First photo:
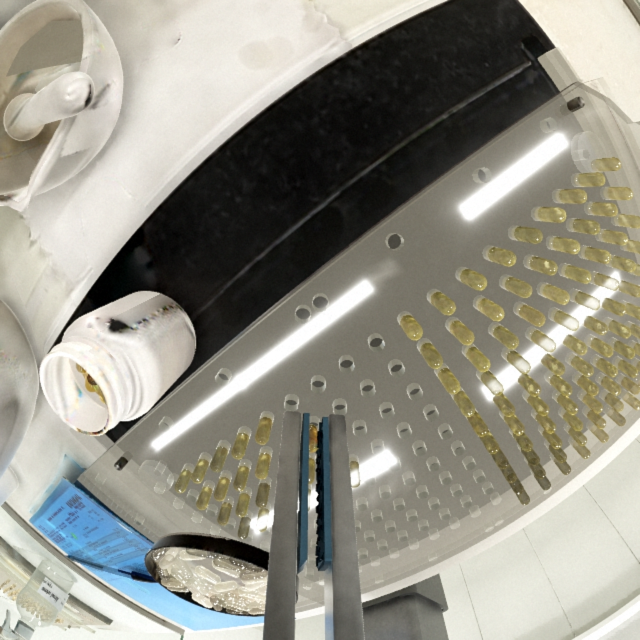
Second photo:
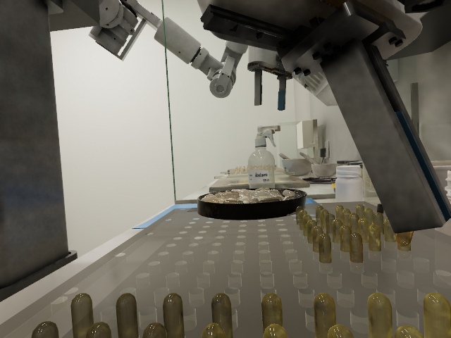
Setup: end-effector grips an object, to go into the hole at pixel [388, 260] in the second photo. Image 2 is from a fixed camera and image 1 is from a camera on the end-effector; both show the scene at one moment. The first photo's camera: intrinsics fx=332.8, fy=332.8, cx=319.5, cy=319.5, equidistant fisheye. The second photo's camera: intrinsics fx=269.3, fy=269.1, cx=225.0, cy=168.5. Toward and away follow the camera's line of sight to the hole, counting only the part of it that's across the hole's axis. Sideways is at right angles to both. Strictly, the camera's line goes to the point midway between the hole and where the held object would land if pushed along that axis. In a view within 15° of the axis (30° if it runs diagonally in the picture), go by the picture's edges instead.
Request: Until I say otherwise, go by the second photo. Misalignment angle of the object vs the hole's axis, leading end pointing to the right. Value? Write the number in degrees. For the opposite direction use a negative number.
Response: -13
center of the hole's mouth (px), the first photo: (313, 427)
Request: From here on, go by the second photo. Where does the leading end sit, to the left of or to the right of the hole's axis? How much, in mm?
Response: 5.9 mm right
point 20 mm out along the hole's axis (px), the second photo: (387, 221)
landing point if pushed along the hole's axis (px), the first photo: (311, 417)
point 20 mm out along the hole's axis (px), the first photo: (311, 456)
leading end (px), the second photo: (401, 245)
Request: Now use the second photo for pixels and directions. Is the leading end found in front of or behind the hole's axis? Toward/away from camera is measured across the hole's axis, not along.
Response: in front
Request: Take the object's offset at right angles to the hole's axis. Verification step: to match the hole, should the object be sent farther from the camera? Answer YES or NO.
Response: YES
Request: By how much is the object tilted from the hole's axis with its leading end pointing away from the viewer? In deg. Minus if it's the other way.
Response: 6
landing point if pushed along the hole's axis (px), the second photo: (402, 262)
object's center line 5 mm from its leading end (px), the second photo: (404, 236)
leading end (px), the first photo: (310, 428)
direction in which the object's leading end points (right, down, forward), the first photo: [-0.03, -0.07, 1.00]
